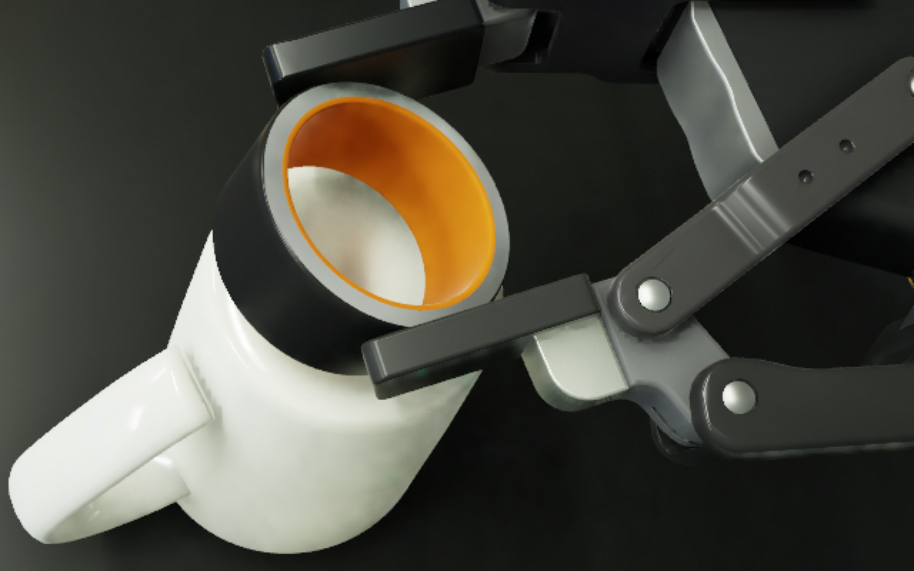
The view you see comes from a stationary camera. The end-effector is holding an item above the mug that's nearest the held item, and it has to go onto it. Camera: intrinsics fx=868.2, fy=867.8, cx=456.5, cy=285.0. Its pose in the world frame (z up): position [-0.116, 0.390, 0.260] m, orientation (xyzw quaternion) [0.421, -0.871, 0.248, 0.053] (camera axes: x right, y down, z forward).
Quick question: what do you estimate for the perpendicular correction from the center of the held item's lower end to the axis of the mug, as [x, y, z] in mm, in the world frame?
[-3.5, -6.3, 0.0]
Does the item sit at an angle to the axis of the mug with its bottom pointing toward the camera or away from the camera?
toward
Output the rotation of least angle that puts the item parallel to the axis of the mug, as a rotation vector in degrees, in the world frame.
[-14, 6, 0]
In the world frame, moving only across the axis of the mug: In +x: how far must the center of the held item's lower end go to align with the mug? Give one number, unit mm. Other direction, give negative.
-3.5
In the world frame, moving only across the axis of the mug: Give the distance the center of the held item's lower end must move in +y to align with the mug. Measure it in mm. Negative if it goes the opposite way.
-6.3
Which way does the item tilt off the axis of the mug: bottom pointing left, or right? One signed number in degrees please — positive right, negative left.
-12
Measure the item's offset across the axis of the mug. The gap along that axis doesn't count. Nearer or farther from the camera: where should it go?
farther
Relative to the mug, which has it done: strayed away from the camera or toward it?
toward
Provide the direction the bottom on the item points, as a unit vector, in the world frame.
[0.10, 0.25, -0.96]
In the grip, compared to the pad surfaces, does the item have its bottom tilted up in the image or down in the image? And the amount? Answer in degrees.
2° down
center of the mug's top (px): [363, 273]
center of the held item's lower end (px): [335, 256]
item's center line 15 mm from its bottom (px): [373, 217]
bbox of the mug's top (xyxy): [220, 155, 493, 405]
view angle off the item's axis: 38°
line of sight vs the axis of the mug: 27°
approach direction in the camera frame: [-0.30, 0.39, 0.87]
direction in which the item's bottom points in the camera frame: [-0.53, 0.42, 0.73]
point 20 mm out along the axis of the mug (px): [387, 228]
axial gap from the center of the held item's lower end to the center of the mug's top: 9.2 mm
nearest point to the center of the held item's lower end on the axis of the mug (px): [373, 254]
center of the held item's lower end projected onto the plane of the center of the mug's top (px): [327, 276]
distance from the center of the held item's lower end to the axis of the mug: 7.2 mm
